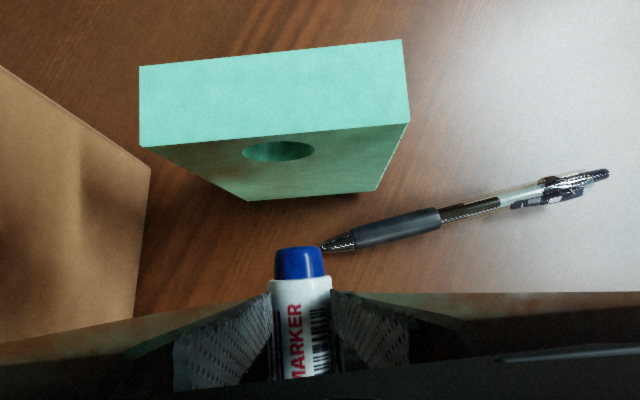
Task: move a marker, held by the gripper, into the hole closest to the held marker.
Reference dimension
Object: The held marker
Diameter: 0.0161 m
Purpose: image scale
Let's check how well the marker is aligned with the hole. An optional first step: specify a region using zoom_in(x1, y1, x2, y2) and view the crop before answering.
zoom_in(140, 100, 430, 390)
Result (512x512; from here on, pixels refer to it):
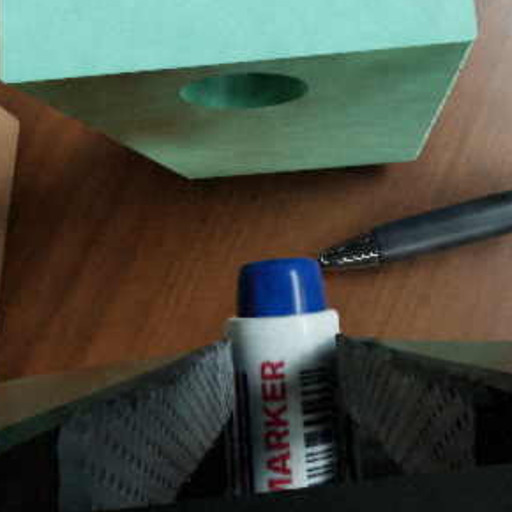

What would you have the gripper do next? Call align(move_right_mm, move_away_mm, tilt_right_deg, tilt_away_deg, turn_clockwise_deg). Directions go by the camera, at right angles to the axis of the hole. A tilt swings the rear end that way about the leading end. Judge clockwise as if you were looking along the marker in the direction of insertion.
align(-3.2, -2.0, 0, 1, 0)
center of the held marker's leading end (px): [277, 259]
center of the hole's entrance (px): [245, 92]
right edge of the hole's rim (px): [309, 89]
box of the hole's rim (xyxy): [180, 72, 309, 108]
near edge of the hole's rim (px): [243, 73]
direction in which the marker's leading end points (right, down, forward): [-0.08, -0.99, 0.15]
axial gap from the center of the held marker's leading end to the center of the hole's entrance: 24.6 mm
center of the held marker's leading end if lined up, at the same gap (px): [255, 260]
